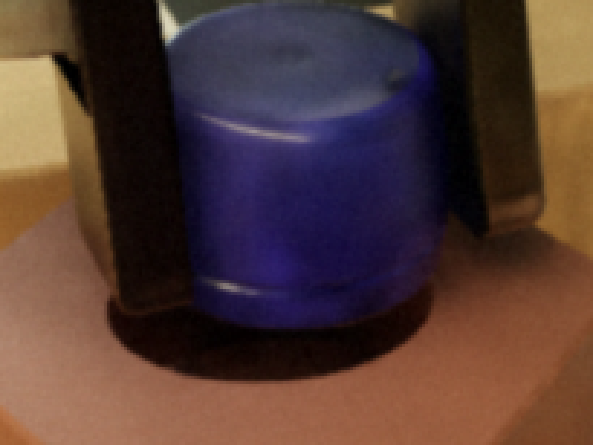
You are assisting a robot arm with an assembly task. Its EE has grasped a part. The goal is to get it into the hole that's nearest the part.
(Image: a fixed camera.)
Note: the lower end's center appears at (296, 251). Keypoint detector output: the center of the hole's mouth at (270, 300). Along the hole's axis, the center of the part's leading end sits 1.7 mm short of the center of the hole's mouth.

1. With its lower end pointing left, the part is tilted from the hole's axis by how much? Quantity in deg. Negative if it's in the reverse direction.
1
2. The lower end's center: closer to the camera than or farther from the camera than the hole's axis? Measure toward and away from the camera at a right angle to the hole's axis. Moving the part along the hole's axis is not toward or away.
farther
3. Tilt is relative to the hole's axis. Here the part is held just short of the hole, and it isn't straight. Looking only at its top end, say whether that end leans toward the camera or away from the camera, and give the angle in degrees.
Toward the camera, 5°
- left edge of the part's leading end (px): (147, 257)
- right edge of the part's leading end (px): (444, 245)
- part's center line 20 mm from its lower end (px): (291, 74)
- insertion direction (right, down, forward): [0.01, 0.88, 0.48]
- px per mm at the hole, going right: 10.3
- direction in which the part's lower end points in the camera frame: [-0.02, 0.84, 0.55]
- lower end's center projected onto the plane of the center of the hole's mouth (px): (297, 266)
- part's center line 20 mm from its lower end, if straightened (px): (287, 66)
